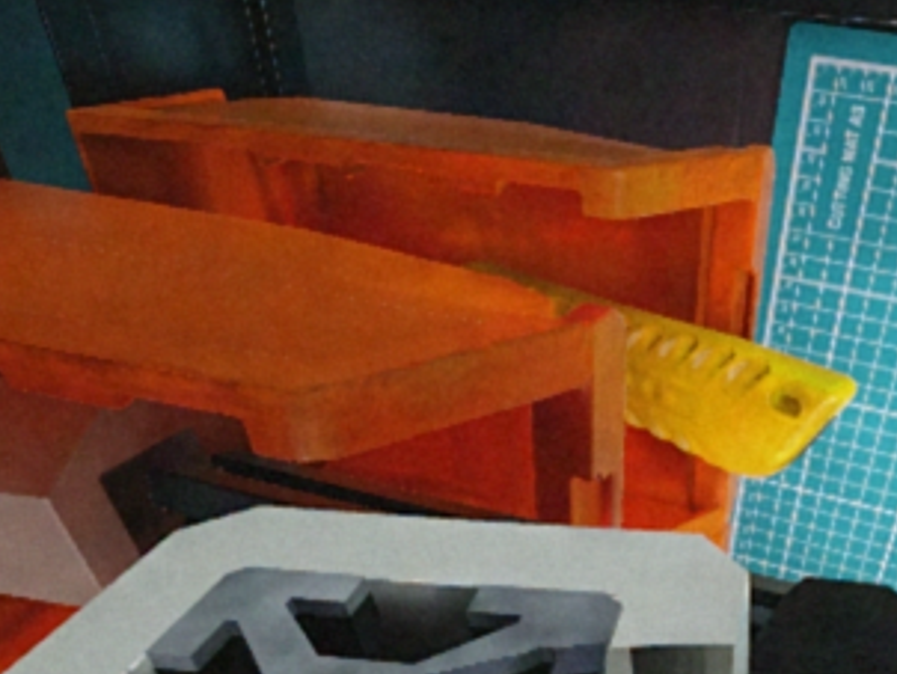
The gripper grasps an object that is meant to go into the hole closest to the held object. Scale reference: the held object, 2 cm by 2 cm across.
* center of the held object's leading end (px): (203, 509)
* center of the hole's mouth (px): (172, 500)
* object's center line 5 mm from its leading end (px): (222, 514)
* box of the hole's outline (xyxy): [96, 424, 236, 578]
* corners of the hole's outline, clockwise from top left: (96, 476), (191, 424), (236, 520), (153, 578)
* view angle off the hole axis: 39.8 degrees
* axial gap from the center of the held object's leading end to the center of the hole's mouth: 3.4 mm
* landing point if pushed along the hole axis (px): (189, 507)
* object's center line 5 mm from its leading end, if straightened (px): (223, 511)

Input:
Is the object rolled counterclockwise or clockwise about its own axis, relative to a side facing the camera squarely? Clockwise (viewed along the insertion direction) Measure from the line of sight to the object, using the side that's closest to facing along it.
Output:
counterclockwise

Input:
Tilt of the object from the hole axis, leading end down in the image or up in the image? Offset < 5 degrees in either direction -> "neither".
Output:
up

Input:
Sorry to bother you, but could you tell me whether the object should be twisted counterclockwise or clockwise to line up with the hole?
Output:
Counterclockwise

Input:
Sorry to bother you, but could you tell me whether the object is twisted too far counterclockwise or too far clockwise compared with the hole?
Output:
Clockwise

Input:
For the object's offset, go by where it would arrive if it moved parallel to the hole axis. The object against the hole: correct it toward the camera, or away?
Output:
toward the camera

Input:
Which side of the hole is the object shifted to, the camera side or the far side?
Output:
The far side, 3.7 mm.

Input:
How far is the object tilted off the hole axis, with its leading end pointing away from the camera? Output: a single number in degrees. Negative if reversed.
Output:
0.7
